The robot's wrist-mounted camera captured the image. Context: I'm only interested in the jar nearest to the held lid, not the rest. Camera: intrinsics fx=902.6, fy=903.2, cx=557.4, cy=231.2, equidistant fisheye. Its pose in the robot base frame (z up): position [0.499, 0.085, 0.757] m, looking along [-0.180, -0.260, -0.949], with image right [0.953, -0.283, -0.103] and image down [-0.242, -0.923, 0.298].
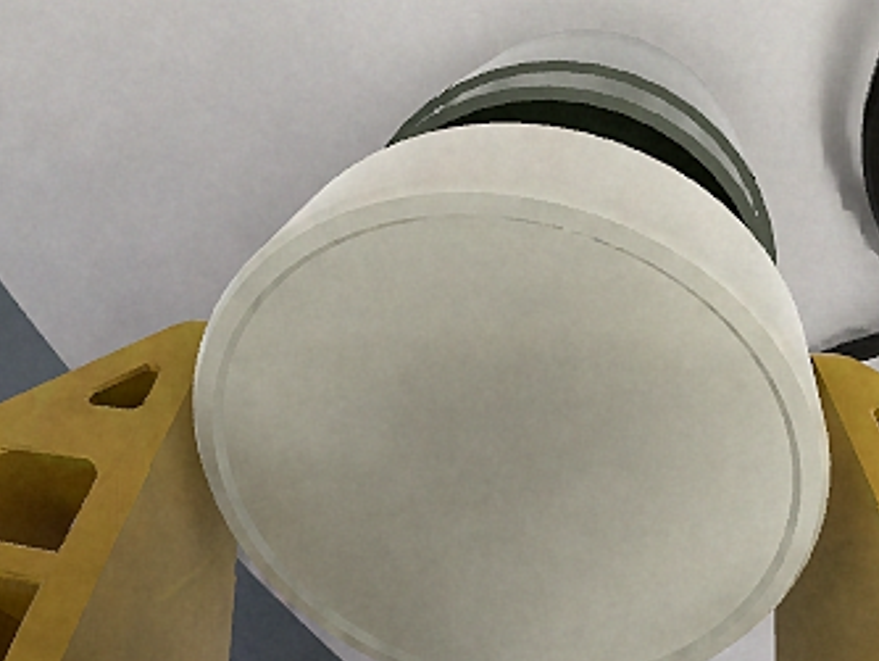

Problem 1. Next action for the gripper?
Tilt the held lid's tail end 5° towards the camera, pivoting on its leading end. Move the held lid 4.0 mm towards the camera. Then slide it straight on.
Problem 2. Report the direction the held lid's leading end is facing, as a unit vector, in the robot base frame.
[0.05, 0.08, -1.00]
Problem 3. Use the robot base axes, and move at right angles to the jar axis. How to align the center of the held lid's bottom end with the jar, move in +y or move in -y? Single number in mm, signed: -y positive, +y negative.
-3.3
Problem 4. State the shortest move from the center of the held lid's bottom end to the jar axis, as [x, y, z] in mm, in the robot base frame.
[2.2, 3.3, 0.0]
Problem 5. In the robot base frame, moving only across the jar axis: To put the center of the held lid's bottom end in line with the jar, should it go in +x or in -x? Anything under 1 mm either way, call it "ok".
+x
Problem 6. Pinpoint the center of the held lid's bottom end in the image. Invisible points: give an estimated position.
[521, 400]
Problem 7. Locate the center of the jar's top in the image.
[548, 314]
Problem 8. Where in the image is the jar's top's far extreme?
[494, 495]
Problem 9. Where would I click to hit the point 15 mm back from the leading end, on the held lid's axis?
[492, 499]
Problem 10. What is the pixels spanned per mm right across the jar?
9.4
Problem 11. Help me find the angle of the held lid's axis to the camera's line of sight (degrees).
34°
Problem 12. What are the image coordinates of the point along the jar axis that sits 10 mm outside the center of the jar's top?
[536, 354]
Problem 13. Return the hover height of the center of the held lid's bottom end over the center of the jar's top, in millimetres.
12.4 mm
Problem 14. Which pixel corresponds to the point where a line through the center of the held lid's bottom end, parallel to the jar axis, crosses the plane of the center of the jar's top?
[537, 346]
